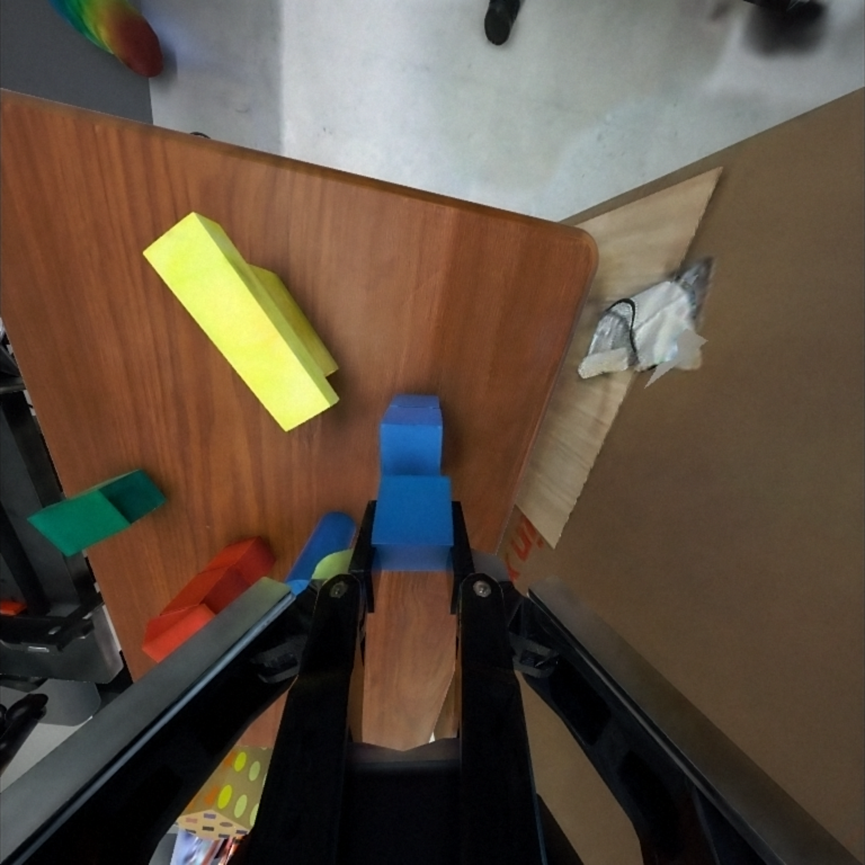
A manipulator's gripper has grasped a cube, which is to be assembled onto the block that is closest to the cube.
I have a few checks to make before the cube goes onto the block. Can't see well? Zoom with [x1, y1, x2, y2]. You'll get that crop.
[330, 390, 550, 610]
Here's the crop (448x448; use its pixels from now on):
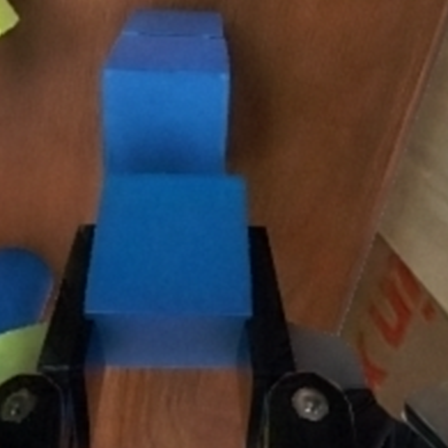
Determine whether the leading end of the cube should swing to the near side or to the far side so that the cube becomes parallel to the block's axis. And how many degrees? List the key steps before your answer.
If it were straight, the cube would be seen about 34° from end-on
It's seen about 59° from end-on
Its back end leans 59 - 34 = 25° to the far side, so its leading end points to the near side
Answer: Far side, 25 degrees
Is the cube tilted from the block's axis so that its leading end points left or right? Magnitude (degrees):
Left, 3 degrees
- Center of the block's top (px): (163, 186)
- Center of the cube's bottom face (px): (174, 210)
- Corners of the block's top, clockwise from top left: (99, 67), (231, 72), (217, 287), (106, 283)
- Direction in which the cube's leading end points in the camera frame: [-0.01, -0.72, 0.69]
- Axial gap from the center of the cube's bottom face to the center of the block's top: 10.8 mm
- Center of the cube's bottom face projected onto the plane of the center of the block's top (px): (176, 184)
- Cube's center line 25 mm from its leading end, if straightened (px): (166, 288)
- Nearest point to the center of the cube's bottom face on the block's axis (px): (160, 212)
